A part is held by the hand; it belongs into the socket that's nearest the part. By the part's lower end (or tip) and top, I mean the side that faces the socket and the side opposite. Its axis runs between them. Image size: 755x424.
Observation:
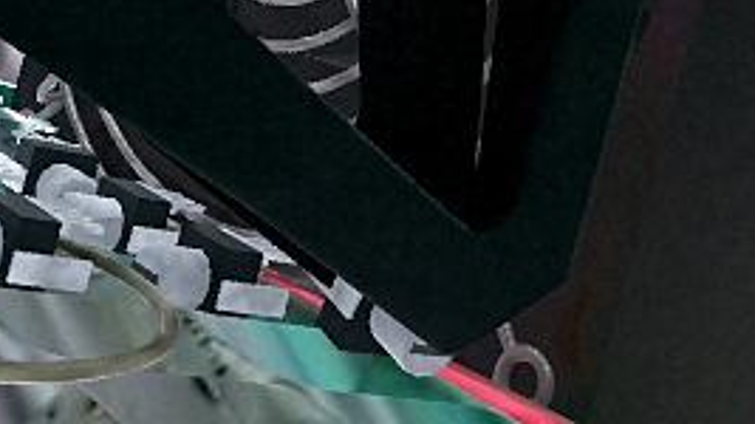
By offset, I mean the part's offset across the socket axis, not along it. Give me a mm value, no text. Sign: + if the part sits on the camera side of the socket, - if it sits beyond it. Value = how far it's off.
-3
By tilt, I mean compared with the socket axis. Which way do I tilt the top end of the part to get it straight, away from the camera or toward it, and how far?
Away from the camera, 12 degrees
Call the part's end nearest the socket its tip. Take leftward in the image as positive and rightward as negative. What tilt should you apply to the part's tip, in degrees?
-9°
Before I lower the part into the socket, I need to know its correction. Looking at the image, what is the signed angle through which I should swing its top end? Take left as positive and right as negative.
9°
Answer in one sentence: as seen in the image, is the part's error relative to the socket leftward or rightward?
Its error is rightward.
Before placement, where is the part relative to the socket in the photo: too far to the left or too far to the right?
It's too far to the right.
